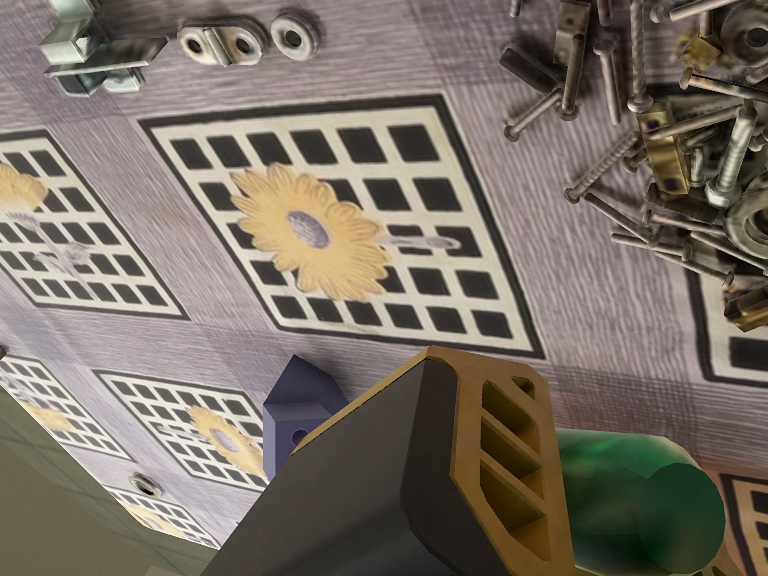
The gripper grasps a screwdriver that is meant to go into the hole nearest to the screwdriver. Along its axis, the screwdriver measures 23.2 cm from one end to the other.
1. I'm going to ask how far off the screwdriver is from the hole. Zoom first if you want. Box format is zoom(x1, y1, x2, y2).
zoom(220, 380, 320, 480)
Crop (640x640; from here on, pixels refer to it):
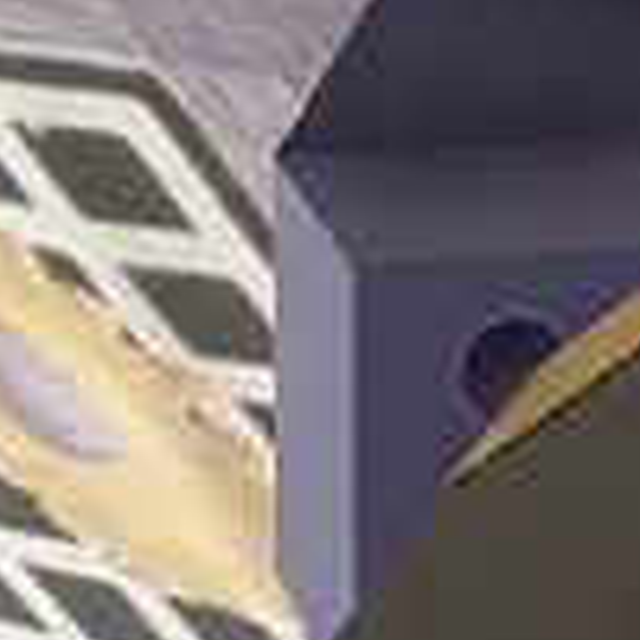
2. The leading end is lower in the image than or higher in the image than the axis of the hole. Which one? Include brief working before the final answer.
Leading end at (550, 378), hole at (516, 372)
Gap along the axis ≈ 16.7 mm
Pushed straight in, it lands at (500, 315)
Its miss has a component of 57.7 px toward the top of the picture
Scale that way ≈ 14.89 px/mm
Offset = 57.7 / 14.89 = 3.9 mm
Answer: higher
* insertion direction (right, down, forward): [-0.29, -0.07, 0.96]
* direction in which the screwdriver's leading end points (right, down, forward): [-0.33, 0.13, 0.94]
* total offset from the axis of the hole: 4.0 mm
